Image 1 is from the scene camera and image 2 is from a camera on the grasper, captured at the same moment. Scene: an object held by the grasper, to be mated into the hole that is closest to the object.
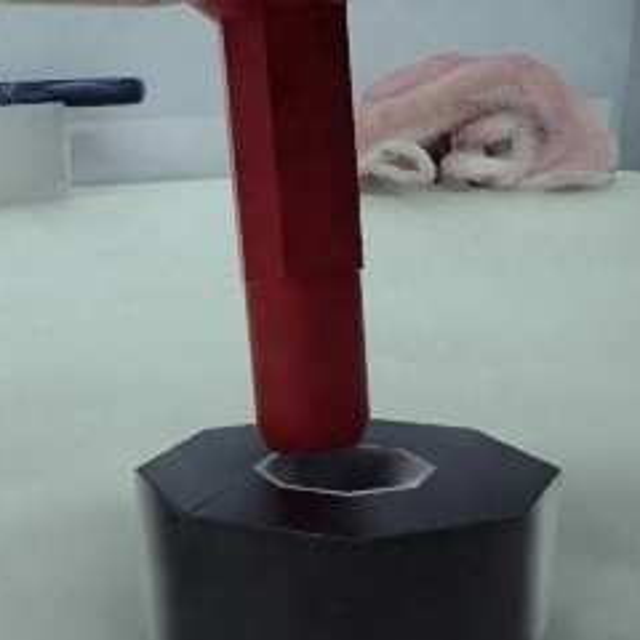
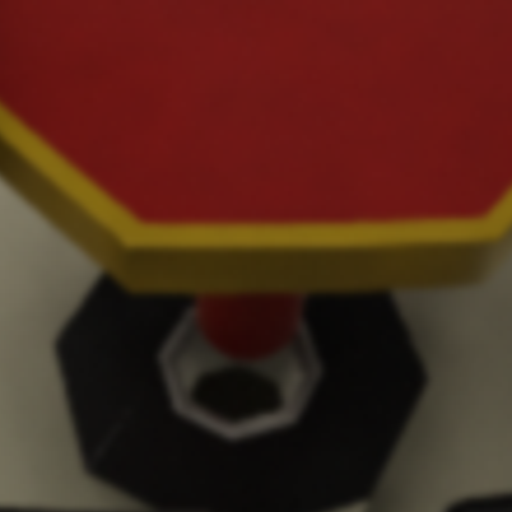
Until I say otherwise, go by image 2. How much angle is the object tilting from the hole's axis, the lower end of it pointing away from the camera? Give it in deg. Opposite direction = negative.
-8

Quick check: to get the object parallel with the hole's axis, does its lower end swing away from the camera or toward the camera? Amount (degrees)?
8° away

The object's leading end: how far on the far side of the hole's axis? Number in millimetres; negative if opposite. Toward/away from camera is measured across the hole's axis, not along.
+4.6
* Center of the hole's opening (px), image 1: (343, 467)
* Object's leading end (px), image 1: (315, 445)
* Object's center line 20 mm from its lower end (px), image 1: (300, 268)
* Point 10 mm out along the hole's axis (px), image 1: (346, 380)
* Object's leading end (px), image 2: (247, 326)
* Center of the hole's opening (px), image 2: (240, 363)
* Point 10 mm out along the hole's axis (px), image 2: (244, 331)
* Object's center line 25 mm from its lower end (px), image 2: (260, 205)
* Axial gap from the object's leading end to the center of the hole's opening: 1.5 mm
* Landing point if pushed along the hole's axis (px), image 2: (246, 331)
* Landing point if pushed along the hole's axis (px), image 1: (314, 458)

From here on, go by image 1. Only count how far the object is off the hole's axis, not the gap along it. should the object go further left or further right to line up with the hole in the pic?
further right

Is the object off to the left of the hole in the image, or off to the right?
It's off to the left.
